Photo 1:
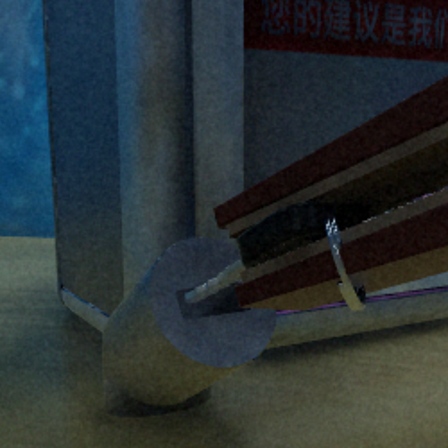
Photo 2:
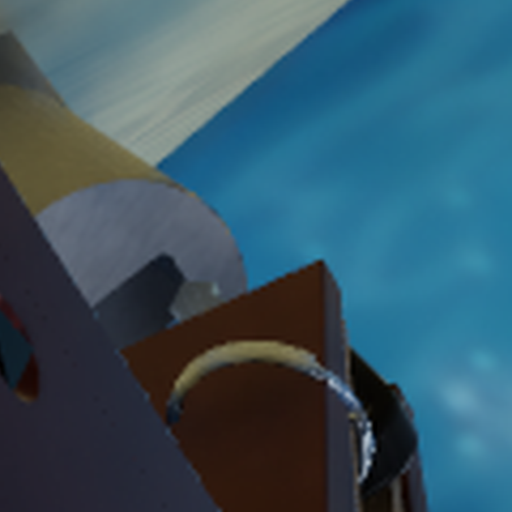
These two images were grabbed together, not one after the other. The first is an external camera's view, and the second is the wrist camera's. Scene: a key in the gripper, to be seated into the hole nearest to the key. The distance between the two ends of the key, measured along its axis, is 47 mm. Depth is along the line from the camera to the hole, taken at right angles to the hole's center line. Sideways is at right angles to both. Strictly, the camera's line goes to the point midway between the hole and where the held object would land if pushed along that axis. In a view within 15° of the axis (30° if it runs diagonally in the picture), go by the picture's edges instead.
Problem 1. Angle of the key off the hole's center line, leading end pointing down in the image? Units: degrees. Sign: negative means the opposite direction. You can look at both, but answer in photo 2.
-10
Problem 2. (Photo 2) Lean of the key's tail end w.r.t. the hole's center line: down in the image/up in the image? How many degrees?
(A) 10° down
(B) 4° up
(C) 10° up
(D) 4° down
A
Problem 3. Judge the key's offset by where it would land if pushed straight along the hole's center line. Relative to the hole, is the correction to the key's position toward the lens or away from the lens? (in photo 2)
Toward the lens
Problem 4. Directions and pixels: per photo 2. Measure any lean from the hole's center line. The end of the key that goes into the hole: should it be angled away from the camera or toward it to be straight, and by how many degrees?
Toward the camera, 7°
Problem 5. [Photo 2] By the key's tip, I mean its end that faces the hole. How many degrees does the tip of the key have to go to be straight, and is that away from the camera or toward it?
7°, toward the camera
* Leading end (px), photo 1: (187, 300)
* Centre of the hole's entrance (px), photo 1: (215, 300)
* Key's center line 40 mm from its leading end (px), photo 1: (326, 224)
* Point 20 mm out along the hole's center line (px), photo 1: (258, 263)
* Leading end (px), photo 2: (187, 287)
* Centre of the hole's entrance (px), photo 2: (112, 329)
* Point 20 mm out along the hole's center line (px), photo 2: (201, 405)
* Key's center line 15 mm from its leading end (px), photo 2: (224, 352)
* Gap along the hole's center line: 2.6 mm
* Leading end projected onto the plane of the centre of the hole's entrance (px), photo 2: (175, 279)
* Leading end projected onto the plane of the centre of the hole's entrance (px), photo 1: (182, 304)
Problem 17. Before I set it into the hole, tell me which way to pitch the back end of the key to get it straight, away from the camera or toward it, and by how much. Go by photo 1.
Toward the camera by 9°
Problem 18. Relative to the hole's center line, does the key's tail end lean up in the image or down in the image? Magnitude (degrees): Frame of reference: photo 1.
Down, 9°
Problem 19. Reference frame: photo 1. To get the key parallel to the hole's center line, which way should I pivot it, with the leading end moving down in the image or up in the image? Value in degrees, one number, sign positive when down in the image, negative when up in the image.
9
